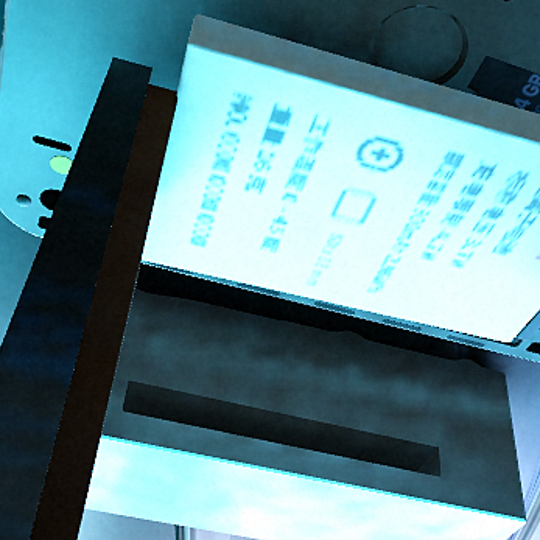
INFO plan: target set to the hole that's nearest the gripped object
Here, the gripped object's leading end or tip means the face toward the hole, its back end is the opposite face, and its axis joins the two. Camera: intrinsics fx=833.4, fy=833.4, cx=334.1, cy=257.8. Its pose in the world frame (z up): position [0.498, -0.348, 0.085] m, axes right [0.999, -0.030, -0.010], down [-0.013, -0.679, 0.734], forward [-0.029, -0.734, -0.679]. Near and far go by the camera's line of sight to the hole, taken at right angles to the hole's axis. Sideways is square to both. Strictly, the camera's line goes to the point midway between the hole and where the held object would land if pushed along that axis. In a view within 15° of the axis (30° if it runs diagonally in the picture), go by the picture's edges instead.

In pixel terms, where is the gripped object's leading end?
(340, 292)
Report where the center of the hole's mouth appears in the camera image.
(290, 430)
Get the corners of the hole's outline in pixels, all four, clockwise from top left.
(128, 380), (438, 447), (441, 477), (121, 411)
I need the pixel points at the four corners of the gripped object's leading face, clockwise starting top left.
(144, 232), (518, 319), (521, 347), (138, 260)
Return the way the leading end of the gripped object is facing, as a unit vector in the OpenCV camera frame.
[-0.31, 0.60, 0.74]
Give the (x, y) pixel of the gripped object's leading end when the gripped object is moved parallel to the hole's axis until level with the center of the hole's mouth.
(262, 425)
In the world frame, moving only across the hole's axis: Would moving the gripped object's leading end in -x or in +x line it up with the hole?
+x
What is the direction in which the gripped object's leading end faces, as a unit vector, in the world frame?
[-0.34, -0.94, -0.06]
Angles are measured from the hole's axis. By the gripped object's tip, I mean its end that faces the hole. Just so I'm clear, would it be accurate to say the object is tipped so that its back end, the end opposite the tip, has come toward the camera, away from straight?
Yes
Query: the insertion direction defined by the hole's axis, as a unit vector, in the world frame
[-0.38, -0.93, 0.00]
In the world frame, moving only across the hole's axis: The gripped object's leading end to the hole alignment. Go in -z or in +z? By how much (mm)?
-z, 0.2 mm
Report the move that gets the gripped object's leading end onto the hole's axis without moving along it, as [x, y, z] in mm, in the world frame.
[4.2, -1.7, -0.2]
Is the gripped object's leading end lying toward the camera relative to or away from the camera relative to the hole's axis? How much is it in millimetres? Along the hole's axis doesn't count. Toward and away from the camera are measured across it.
Toward, 2.1 mm
